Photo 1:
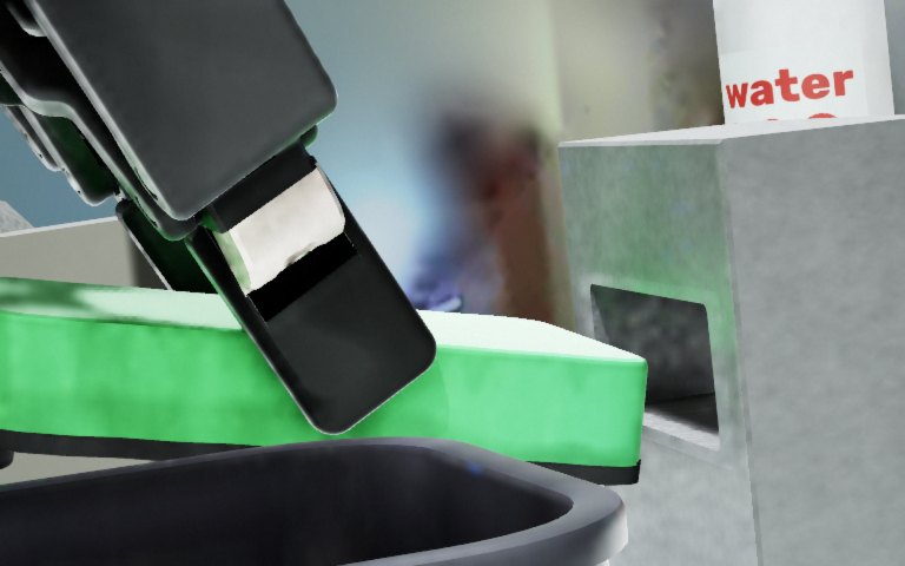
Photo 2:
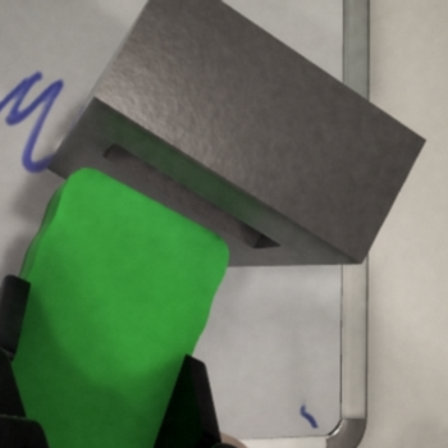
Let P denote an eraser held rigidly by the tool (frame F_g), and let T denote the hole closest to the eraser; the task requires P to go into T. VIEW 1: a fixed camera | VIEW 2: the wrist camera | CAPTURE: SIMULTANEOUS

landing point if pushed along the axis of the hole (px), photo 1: [636, 392]
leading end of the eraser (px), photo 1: [593, 398]
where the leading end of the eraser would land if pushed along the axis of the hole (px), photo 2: [160, 187]
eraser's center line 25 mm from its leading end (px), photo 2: [119, 280]
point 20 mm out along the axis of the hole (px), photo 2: [158, 256]
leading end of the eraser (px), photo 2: [148, 208]

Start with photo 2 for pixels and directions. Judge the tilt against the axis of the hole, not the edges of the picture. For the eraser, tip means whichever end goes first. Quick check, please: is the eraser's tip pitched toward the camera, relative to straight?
No
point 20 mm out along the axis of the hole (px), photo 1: [534, 377]
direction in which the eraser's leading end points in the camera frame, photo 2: [0.36, -0.89, 0.27]
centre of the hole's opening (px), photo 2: [189, 199]

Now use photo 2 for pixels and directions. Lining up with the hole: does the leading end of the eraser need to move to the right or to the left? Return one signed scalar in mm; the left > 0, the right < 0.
-9.8

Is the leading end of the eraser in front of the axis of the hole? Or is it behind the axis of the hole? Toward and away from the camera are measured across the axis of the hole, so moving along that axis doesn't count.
behind

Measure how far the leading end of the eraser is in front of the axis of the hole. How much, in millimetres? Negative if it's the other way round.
-4.3
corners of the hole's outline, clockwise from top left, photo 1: [589, 283], [707, 304], [720, 452], [601, 410]
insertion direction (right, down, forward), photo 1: [0.96, -0.12, 0.24]
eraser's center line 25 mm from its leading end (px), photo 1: [454, 389]

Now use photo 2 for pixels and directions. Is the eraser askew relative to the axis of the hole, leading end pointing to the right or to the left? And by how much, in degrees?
7° left

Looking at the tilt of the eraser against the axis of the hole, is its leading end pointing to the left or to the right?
left

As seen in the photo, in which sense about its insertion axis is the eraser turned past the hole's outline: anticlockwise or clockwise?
clockwise

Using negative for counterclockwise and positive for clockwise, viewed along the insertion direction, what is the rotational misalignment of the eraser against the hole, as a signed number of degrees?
+3°
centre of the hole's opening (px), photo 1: [650, 361]

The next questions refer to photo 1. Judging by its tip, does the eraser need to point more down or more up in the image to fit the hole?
up

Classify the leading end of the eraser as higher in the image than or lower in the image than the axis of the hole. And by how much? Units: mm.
4.8 mm lower

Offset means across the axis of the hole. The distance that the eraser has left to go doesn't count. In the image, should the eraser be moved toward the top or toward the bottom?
Top
